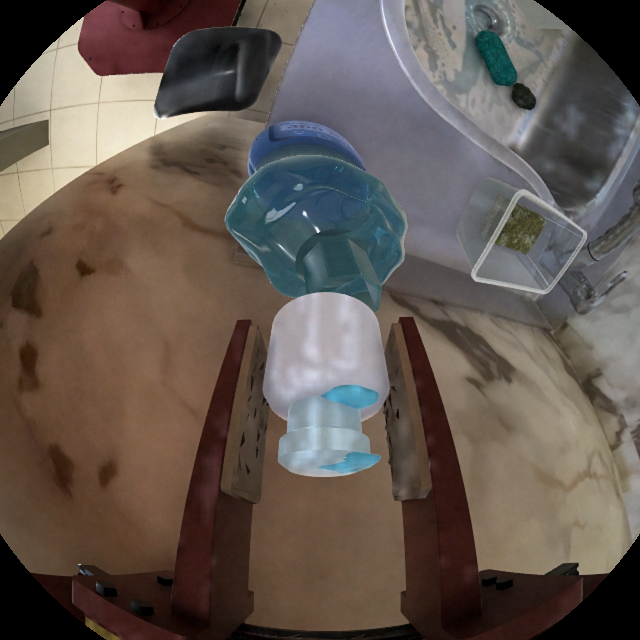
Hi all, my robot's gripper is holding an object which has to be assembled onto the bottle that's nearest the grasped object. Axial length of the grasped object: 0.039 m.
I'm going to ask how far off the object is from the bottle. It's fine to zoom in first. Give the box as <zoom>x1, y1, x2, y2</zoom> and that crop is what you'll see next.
<zoom>180, 230, 490, 540</zoom>
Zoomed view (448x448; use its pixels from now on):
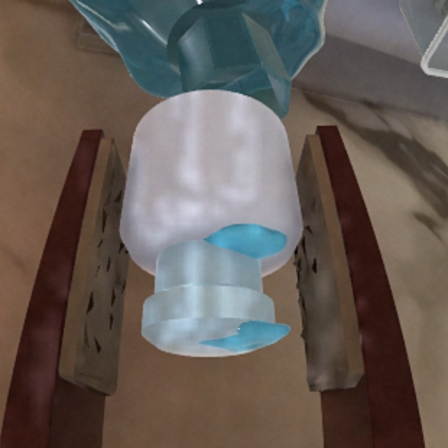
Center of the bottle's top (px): (238, 106)
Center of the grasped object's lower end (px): (210, 151)
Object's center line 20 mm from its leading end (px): (211, 239)
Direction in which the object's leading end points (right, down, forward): [0.00, -0.70, 0.72]
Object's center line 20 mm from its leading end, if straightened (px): (227, 242)
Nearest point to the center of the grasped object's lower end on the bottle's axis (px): (250, 148)
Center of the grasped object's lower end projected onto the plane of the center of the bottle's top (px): (202, 108)
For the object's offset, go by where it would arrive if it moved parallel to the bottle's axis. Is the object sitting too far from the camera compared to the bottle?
No
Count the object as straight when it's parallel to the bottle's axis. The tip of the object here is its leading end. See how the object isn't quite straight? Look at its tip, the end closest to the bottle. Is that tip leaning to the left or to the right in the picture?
Right
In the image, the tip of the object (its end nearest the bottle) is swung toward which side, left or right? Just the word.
right
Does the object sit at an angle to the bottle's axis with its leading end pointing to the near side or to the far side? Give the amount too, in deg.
6 deg to the far side
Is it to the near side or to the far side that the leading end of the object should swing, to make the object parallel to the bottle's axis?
Near side
